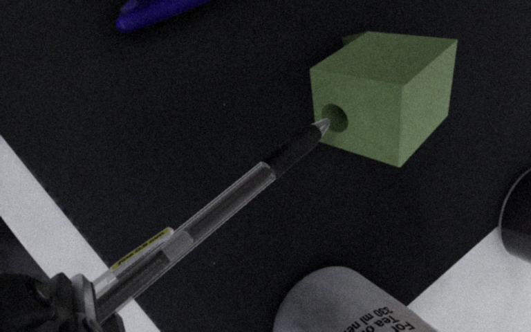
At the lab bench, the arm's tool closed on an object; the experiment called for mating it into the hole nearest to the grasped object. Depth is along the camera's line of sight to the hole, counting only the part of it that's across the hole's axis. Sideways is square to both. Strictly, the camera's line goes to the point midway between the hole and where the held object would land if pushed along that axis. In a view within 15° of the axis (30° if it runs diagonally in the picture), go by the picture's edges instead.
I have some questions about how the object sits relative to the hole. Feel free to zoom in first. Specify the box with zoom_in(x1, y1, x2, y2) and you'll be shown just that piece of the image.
zoom_in(260, 70, 360, 170)
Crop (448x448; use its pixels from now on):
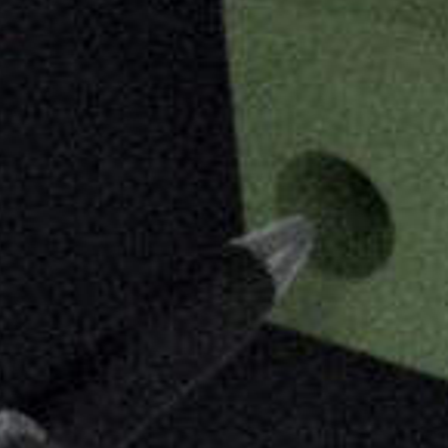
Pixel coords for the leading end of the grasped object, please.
(303, 229)
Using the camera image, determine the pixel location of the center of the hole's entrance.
(332, 216)
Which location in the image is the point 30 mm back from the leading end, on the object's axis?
(106, 390)
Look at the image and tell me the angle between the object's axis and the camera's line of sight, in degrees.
55°
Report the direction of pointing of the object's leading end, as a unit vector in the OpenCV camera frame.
[0.72, -0.58, 0.39]
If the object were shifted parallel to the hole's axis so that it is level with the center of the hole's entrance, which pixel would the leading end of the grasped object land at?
(345, 196)
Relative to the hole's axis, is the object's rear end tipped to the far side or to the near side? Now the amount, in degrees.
Far side, 9°
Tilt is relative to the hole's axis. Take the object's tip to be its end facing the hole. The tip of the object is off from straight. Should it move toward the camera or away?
away
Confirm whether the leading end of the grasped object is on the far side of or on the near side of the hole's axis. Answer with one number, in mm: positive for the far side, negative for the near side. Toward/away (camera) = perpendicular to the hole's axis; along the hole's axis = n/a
-3.4
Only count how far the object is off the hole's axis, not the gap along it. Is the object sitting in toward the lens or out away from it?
in
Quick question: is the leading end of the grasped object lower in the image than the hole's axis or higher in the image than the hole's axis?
Higher
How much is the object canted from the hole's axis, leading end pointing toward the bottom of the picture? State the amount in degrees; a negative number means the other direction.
-1
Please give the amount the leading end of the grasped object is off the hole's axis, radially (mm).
3.6 mm
